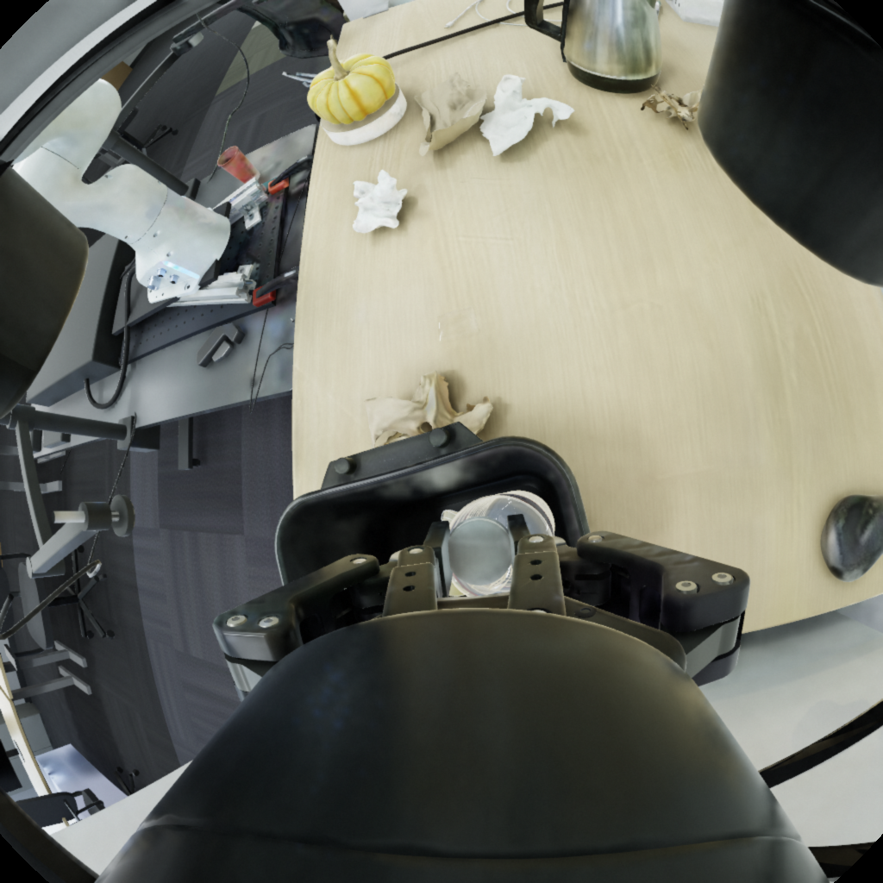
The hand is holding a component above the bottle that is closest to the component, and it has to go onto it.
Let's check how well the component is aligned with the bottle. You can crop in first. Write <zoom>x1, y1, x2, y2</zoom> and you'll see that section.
<zoom>390, 440, 560, 610</zoom>
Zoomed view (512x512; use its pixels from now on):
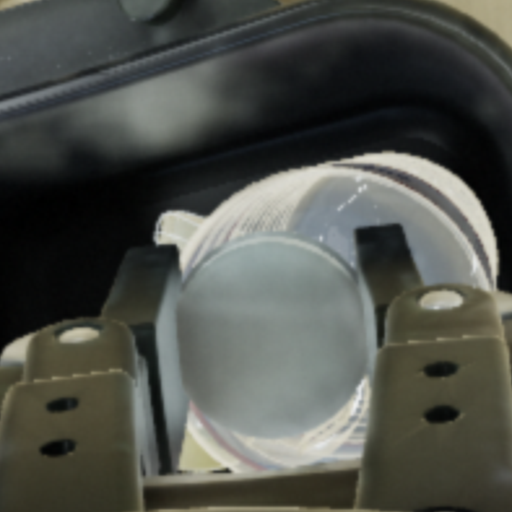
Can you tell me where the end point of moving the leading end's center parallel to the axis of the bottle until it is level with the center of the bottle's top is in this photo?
(284, 321)
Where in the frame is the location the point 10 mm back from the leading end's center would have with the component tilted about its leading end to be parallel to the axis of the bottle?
(259, 343)
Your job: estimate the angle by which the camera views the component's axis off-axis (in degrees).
7
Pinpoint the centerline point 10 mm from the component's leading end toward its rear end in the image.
(270, 340)
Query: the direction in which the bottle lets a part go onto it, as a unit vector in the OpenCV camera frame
[0.27, 0.10, 0.96]
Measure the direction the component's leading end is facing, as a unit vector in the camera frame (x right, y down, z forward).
[0.12, 0.15, 0.98]
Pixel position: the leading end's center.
(272, 331)
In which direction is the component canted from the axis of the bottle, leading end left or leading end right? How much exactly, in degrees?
9° left
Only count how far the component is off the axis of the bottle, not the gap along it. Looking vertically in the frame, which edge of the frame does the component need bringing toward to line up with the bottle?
The bottom edge
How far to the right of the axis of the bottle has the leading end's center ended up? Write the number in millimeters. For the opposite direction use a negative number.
0.3
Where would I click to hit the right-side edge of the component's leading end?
(375, 332)
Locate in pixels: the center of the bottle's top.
(281, 387)
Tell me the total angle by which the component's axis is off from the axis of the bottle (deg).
9
